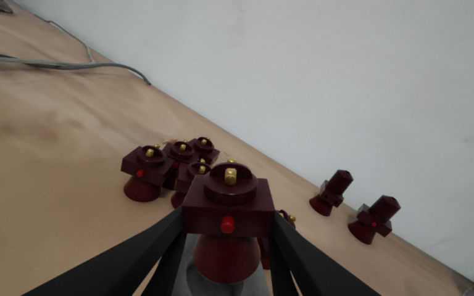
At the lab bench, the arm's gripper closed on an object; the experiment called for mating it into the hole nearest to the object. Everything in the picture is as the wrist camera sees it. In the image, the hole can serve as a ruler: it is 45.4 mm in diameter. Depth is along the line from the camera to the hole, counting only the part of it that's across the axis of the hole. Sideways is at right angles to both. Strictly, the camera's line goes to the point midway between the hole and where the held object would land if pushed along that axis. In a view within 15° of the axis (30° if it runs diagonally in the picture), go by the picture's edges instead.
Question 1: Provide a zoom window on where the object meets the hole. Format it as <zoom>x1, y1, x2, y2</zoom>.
<zoom>80, 56, 320, 296</zoom>
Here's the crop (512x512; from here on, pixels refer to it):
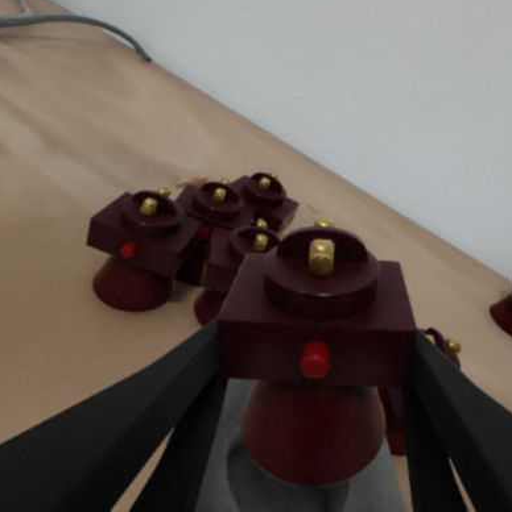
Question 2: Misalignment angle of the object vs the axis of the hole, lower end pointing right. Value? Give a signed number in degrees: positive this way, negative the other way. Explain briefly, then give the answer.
Lower end at (313, 416)
50 mm back along its center line: (321, 275)
If it were straight, that would be at (383, 299)
The difference has a component of 65.6 px left
At about 3.84 px/mm, that's 65.6 / 3.84 = 17.1 mm
Its top leans asin(17.1 / 50) = 20° that way, so its lower end points right
Answer: +20
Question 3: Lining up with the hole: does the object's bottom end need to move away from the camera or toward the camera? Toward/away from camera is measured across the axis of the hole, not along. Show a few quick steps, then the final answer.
Lower end at (313, 416), hole at (290, 464)
Gap along the axis ≈ 33.8 mm
Pushed straight in, it lands at (278, 476)
Its miss has a component of 17.0 px toward the camera
Scale that way ≈ 2.82 px/mm
Offset = 17.0 / 2.82 = 6.0 mm
Answer: Away
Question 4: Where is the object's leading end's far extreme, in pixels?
(341, 369)
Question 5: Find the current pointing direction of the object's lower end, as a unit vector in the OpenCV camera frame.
[-0.06, 0.94, 0.35]
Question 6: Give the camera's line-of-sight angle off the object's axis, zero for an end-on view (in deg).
42°
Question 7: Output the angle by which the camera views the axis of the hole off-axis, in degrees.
34°
